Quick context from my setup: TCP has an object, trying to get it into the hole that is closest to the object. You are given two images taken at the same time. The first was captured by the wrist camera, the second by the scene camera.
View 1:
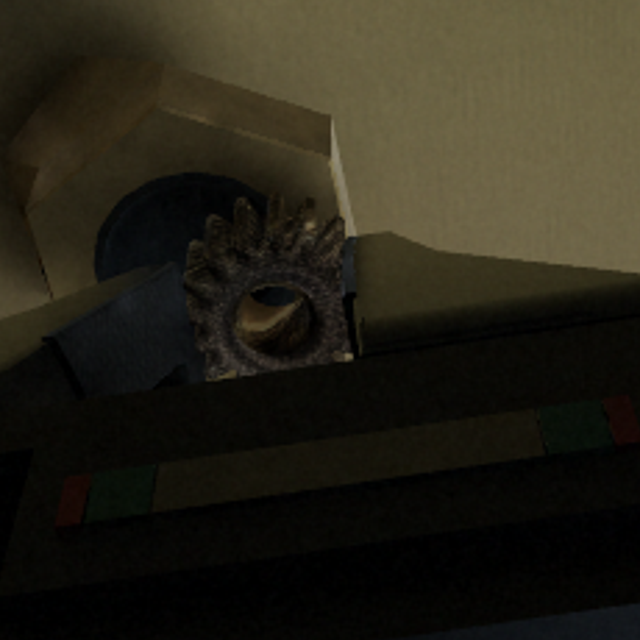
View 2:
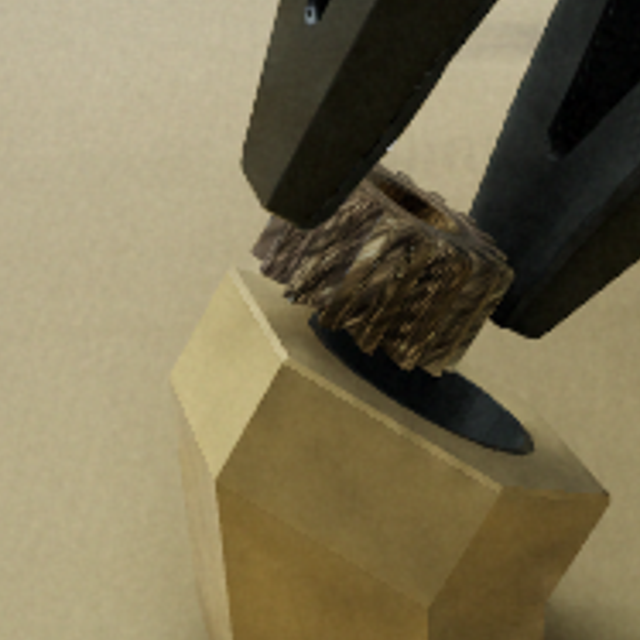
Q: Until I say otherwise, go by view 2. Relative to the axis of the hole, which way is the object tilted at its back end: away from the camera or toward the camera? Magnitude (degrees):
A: toward, 4°
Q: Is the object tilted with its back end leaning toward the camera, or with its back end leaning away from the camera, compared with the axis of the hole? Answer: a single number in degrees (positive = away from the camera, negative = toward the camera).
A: -4
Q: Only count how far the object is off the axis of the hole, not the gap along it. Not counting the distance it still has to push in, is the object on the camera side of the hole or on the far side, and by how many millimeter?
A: On the camera side, 3.0 mm.
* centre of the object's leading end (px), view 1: [276, 276]
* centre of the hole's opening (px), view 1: [197, 265]
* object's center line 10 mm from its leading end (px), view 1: [274, 315]
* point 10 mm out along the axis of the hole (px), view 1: [192, 308]
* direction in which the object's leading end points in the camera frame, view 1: [-0.04, -0.38, 0.92]
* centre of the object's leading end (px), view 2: [355, 306]
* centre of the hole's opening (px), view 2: [423, 381]
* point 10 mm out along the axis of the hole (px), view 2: [478, 289]
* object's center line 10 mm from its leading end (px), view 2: [413, 212]
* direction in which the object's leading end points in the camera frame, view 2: [-0.52, 0.80, 0.31]
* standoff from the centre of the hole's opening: 3.4 mm
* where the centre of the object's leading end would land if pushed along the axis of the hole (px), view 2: [336, 339]
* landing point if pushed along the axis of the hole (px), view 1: [276, 261]
